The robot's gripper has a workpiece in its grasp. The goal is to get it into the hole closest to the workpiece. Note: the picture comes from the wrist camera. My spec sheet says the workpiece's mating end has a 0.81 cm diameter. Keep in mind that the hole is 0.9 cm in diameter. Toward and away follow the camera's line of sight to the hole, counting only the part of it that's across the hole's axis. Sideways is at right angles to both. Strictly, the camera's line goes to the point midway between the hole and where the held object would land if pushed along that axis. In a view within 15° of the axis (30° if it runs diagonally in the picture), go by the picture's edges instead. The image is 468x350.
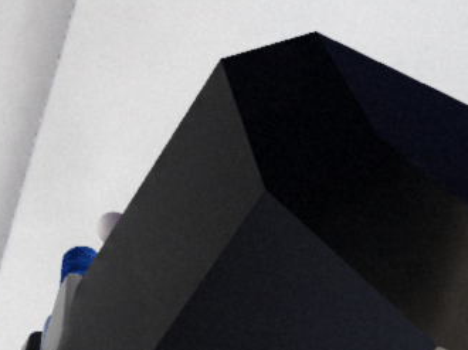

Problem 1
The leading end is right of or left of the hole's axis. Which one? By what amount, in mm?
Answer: 4.0 mm left
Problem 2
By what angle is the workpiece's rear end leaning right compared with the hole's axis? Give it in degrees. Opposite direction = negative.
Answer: +14
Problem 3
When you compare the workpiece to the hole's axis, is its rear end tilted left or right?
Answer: Right
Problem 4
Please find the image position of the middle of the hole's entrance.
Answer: (116,230)
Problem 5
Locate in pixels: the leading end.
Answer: (81,260)
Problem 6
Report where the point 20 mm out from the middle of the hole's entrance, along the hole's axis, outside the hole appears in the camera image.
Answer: (92,284)
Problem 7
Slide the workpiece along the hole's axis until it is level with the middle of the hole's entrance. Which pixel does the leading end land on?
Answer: (98,225)
